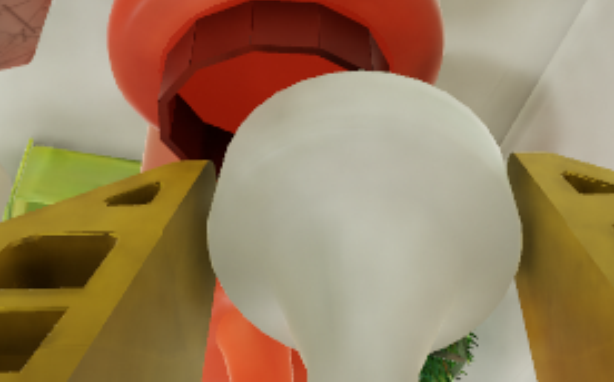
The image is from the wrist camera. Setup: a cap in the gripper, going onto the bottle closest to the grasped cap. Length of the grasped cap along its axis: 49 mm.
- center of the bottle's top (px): (276, 126)
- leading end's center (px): (362, 187)
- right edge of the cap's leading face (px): (505, 188)
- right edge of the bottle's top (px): (395, 121)
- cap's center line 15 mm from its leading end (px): (362, 272)
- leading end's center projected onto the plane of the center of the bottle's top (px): (359, 144)

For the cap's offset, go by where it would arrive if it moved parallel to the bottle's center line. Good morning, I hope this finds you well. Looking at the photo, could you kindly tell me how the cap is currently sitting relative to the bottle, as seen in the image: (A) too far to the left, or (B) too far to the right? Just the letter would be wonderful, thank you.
B

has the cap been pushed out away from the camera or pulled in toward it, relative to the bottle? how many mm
pushed out away from the camera, 5.4 mm

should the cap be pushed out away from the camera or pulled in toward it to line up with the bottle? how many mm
pulled in toward the camera, 5.4 mm

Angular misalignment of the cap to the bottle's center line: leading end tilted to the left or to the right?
right

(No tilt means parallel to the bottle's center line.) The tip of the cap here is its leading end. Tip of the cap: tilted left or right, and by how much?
Right by 5°

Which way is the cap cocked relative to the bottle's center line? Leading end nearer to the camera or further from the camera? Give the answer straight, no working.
further

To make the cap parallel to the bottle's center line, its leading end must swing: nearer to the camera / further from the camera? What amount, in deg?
18° nearer
